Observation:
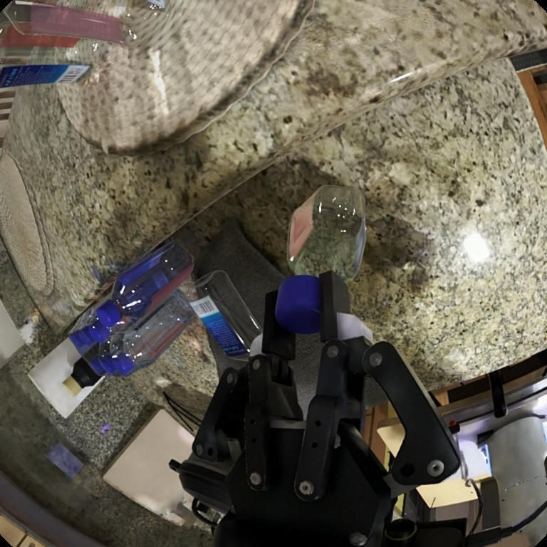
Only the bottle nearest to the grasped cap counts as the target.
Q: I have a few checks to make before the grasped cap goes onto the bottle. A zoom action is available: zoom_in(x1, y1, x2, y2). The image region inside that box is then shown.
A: zoom_in(270, 220, 390, 340)
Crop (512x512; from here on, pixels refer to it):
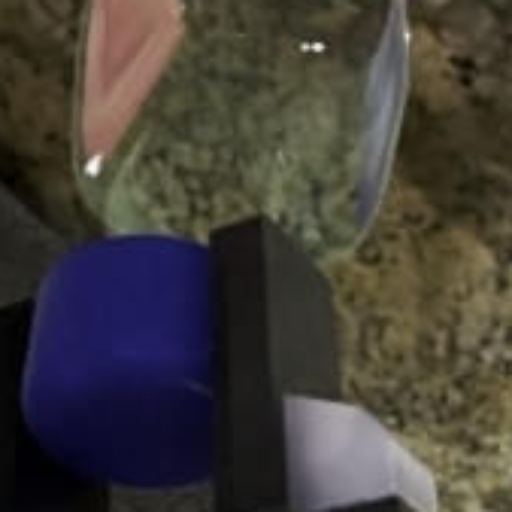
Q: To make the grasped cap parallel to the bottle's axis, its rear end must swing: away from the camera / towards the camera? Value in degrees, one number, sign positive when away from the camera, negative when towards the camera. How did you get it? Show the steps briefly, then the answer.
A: If it were straight, the grasped cap would be seen about 34° from end-on
It's seen about 52° from end-on
Its rear end leans 52 - 34 = 18° away from the camera, so its leading end points towards the camera
=> -18
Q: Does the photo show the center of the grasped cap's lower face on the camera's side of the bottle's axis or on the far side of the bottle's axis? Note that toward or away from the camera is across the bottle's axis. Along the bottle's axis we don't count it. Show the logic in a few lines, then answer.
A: Leading end at (155, 312), bottle at (188, 225)
Gap along the axis ≈ 21.6 mm
Pushed straight on, it lands at (186, 236)
Its miss has a component of 11.0 px away from the camera
Scale that way ≈ 5.89 px/mm
Offset = 11.0 / 5.89 = 1.9 mm
=> Far side
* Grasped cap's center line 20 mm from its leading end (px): (140, 441)
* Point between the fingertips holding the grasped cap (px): (155, 290)
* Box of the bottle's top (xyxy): [105, 145, 273, 300]
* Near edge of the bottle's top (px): (217, 152)
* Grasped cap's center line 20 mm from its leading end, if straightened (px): (118, 400)
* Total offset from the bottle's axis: 1.9 mm
